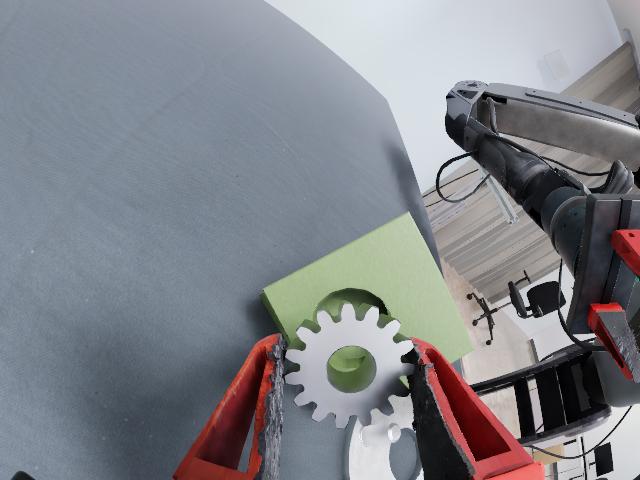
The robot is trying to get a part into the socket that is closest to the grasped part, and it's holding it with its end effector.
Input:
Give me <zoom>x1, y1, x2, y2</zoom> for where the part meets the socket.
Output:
<zoom>260, 250, 440, 430</zoom>
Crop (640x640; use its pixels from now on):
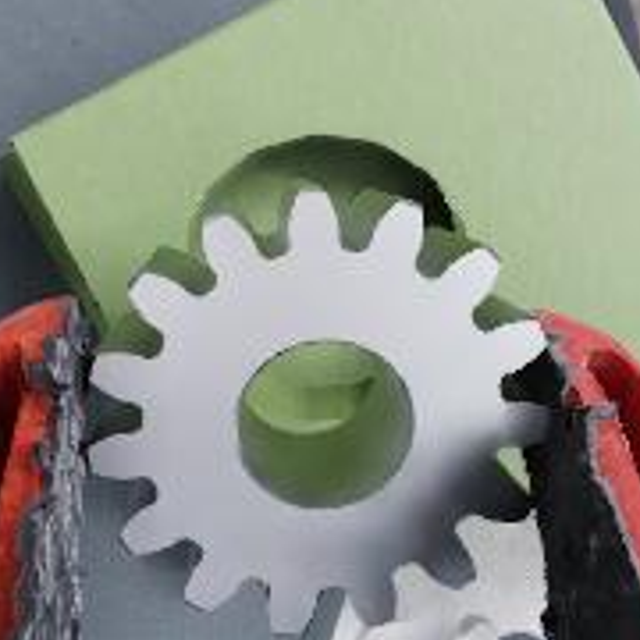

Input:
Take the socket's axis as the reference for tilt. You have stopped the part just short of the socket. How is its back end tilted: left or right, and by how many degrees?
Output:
Right, 4°

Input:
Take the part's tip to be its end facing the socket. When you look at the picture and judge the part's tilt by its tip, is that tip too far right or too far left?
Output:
The tip is too far left.

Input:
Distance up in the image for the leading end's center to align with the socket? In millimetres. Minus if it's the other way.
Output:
1

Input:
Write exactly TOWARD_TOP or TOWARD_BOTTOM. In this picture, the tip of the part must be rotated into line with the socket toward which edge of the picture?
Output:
TOWARD_TOP

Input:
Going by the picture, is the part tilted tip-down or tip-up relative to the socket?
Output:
tip-down
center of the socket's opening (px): (323, 283)
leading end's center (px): (306, 367)
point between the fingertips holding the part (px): (311, 367)
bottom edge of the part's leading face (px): (303, 543)
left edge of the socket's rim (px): (172, 281)
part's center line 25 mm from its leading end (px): (324, 425)
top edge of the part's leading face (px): (307, 178)
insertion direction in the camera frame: [0.09, 0.05, 0.99]
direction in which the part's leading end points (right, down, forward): [0.02, 0.18, 0.98]

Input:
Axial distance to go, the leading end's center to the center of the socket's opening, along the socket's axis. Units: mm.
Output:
Hard to tell from nearly end-on: probably 31 to 47 mm. A look from the side would help.
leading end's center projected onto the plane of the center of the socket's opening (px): (305, 287)
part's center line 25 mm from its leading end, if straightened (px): (306, 457)
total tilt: 8°
